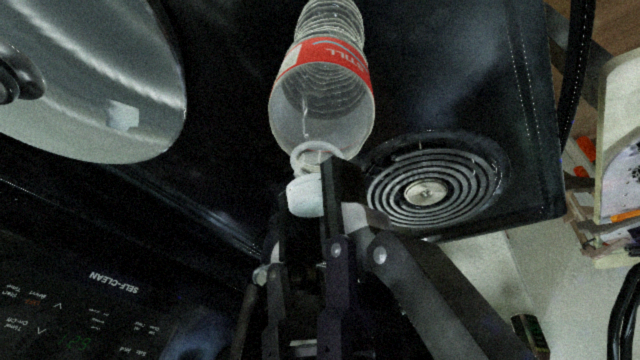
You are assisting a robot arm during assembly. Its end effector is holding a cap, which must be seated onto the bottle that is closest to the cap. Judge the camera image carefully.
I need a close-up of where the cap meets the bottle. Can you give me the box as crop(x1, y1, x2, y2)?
crop(260, 110, 370, 220)
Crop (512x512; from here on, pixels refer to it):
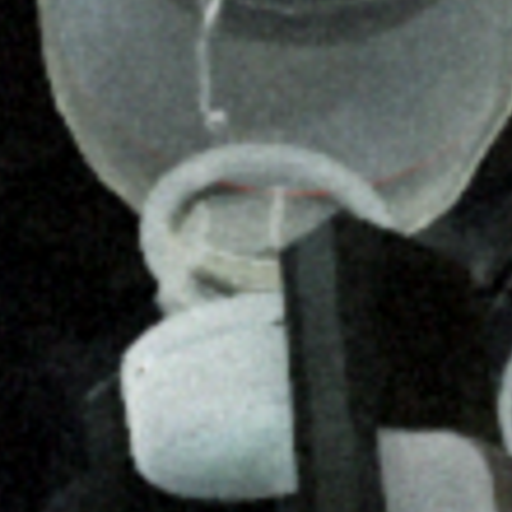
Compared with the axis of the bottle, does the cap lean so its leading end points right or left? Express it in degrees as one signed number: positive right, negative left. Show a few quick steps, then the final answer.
Leading end at (252, 354)
10 mm back along its center line: (264, 441)
If it were straight, that would be at (243, 430)
The difference has a component of 22.0 px right
At about 9.84 px/mm, that's 22.0 / 9.84 = 2.2 mm
Its back end leans asin(2.2 / 10) = 13° that way, so its leading end points left
Final answer: -13
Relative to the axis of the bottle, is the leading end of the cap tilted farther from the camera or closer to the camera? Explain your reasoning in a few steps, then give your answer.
If it were straight, the cap would be seen about 51° from end-on
It's seen about 64° from end-on
Its back end leans 64 - 51 = 13° farther from the camera, so its leading end points closer to the camera
Final answer: closer
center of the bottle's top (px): (263, 313)
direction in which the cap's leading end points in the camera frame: [-0.13, -0.88, 0.45]
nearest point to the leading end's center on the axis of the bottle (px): (259, 350)
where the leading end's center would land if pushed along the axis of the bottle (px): (256, 317)
